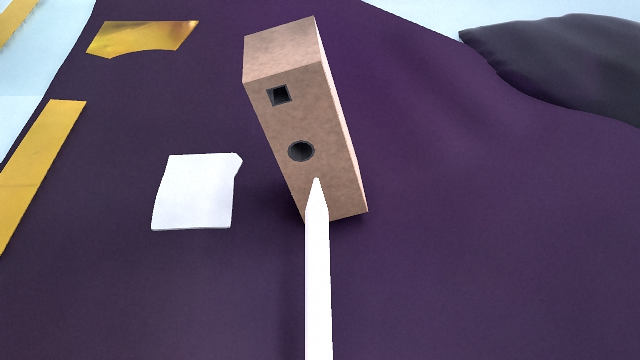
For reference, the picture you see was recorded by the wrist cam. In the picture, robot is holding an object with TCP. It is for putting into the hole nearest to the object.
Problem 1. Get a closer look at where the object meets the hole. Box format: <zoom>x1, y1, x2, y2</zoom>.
<zoom>210, 80, 400, 270</zoom>
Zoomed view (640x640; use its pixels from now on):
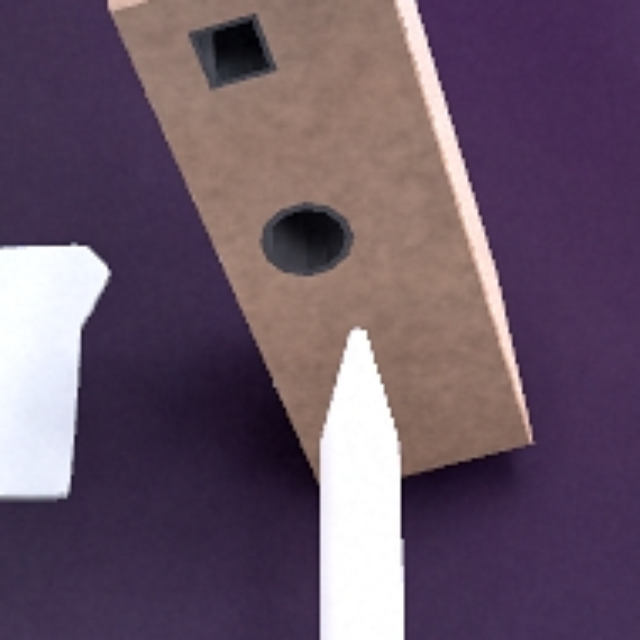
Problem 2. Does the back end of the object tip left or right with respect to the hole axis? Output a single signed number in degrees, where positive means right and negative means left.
-5
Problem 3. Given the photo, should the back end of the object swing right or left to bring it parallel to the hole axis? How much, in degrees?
Right, 5°
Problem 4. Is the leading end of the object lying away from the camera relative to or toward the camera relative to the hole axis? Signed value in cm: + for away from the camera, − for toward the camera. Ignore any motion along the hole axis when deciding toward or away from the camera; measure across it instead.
-0.61
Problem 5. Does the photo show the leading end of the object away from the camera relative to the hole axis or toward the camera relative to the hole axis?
Toward
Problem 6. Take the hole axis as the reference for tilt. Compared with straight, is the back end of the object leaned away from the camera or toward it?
Away from the camera
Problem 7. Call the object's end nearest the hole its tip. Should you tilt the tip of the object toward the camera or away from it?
away
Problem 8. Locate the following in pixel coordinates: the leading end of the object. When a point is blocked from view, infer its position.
(357, 330)
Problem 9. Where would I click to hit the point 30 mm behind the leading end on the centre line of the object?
(361, 562)
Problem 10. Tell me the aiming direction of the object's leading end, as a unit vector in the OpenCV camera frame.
[-0.02, -0.82, 0.58]
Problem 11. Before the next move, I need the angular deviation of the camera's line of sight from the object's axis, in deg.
55°
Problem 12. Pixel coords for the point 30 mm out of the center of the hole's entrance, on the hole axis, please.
(322, 402)
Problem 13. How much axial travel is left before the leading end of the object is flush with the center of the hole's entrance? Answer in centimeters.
2.50 cm
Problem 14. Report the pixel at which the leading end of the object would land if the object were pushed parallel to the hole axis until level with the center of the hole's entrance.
(341, 198)
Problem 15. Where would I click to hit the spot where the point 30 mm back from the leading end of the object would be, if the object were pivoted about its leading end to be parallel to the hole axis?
(381, 524)
